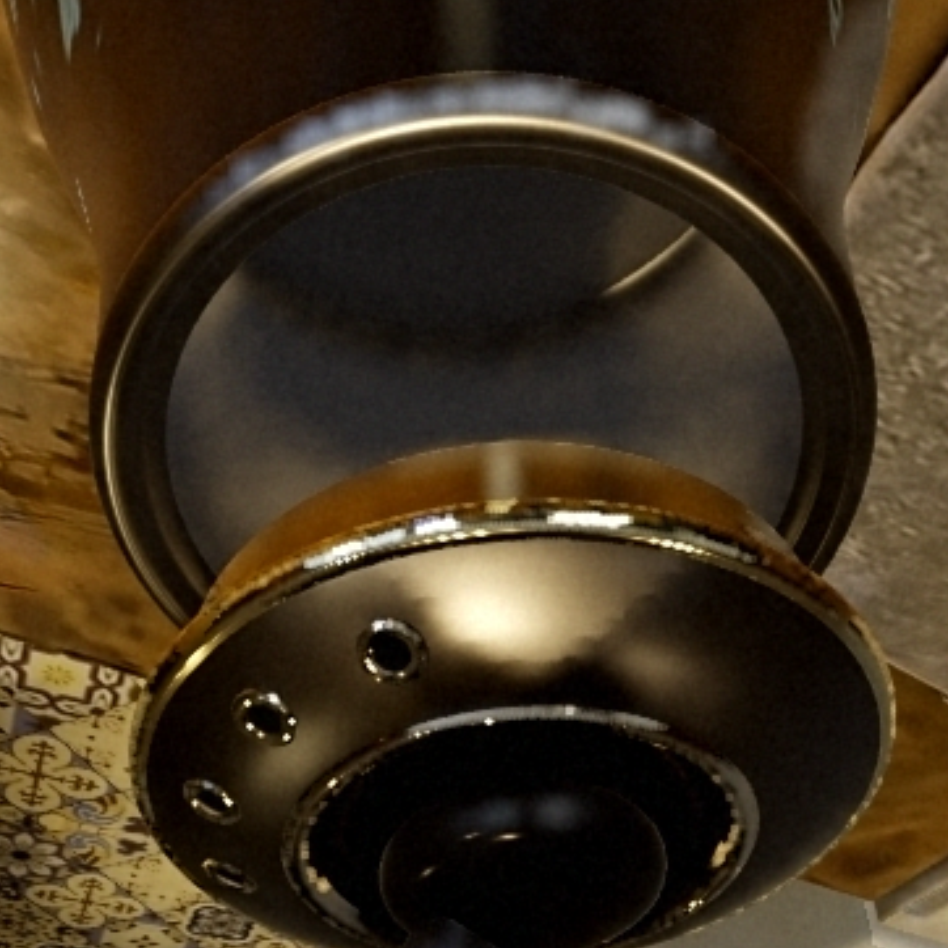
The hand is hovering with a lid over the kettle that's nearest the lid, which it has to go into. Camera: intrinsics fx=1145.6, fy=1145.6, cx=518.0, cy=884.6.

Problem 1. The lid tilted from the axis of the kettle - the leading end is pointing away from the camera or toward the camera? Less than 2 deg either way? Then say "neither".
neither
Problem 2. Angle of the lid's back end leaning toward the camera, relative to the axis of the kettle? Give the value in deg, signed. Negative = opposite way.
-1
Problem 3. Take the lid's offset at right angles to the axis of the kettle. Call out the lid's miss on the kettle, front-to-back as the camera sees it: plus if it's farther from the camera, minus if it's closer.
+5.2 mm
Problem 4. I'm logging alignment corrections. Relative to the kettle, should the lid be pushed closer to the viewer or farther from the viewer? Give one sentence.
It should be pushed closer to the viewer.
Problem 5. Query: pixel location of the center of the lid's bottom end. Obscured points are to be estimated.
[508, 694]
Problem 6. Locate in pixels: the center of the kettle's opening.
[490, 516]
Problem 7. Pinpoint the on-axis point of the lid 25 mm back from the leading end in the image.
[524, 884]
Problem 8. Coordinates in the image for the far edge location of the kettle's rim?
[506, 734]
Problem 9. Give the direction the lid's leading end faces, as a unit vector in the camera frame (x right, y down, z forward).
[-0.07, -0.86, 0.50]
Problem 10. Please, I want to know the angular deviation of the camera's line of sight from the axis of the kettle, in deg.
42 deg
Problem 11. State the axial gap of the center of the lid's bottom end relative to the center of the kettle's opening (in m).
0.0234 m
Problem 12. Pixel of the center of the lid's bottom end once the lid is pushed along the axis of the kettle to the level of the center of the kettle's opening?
[497, 548]
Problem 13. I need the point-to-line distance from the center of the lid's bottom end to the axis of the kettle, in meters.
0.0052 m
